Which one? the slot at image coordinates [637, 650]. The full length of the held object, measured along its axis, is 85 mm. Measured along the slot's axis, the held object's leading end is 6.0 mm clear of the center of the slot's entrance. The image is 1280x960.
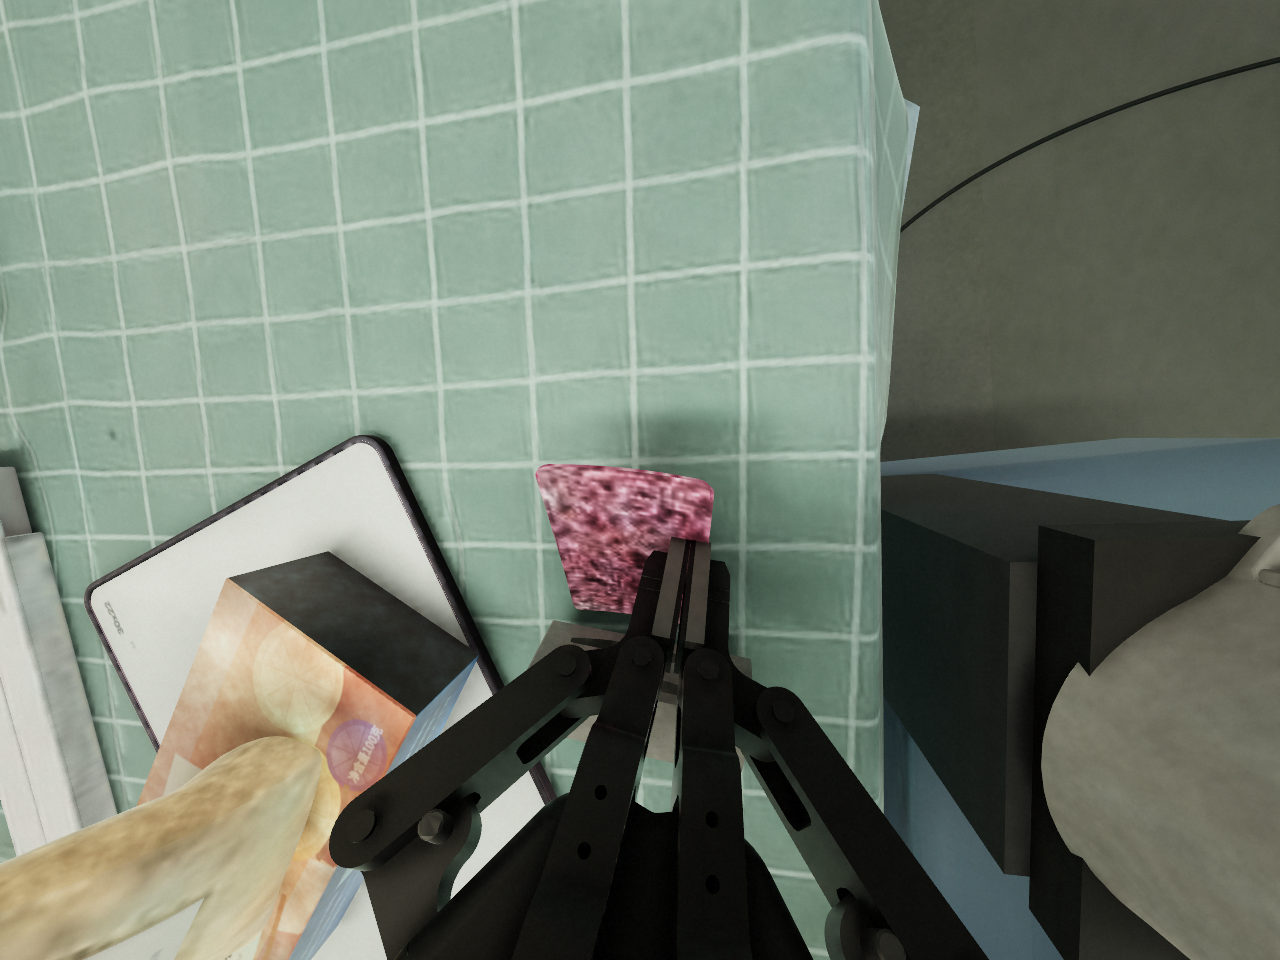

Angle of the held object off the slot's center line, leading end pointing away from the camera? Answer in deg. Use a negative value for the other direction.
18
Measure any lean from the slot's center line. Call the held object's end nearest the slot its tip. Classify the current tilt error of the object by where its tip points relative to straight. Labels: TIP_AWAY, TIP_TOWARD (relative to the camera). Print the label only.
TIP_AWAY
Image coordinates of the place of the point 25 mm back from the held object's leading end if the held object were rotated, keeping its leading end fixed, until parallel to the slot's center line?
(639, 570)
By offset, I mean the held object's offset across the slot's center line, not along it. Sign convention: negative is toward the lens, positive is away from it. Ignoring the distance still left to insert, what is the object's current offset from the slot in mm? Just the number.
13
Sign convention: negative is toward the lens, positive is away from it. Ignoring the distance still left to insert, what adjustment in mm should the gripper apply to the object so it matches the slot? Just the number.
-13
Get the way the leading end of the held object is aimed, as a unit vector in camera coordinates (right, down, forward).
[0.04, 0.73, 0.69]
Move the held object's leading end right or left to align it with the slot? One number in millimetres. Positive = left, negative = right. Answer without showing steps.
-2
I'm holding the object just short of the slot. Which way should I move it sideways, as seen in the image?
Right.
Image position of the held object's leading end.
(636, 616)
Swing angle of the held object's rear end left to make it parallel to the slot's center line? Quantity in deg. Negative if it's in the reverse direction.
-5
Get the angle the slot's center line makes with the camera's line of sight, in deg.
42
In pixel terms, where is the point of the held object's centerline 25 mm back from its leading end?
(632, 584)
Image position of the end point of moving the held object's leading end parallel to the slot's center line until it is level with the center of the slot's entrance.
(635, 626)
